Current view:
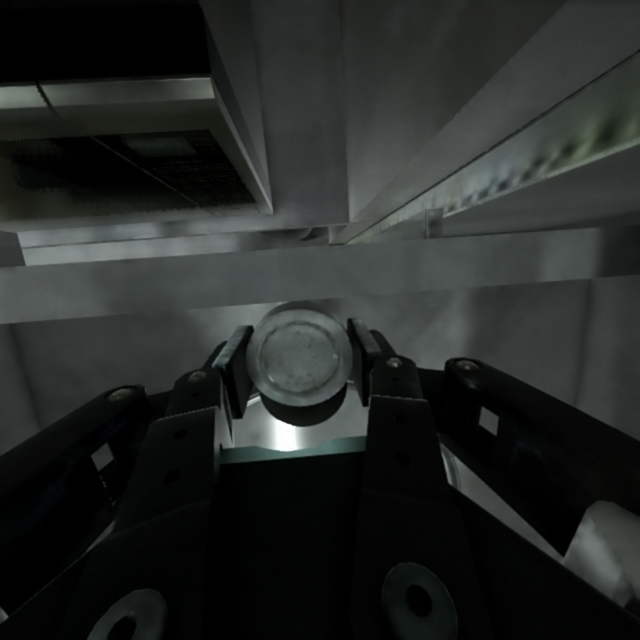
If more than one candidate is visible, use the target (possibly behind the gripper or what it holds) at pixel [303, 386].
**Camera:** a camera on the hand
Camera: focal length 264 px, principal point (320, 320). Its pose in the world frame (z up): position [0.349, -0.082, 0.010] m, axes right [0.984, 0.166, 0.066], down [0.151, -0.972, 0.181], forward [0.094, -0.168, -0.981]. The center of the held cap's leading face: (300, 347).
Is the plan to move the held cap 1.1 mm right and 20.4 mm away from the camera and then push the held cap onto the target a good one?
No. Tilt the held cap's back end 8° toward the camera, pivoting on its leading end. Then make that move, and slide it straight on.
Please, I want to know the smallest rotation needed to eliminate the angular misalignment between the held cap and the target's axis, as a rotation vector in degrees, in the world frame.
[-8, 0, 0]
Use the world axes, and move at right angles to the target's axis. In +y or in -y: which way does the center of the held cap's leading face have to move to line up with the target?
-y
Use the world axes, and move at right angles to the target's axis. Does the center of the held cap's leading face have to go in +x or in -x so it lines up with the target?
+x
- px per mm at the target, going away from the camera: 2.0
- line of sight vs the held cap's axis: 25°
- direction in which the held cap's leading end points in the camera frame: [-0.05, -0.32, 0.95]
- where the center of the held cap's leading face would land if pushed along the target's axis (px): (301, 343)
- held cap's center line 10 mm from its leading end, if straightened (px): (300, 354)
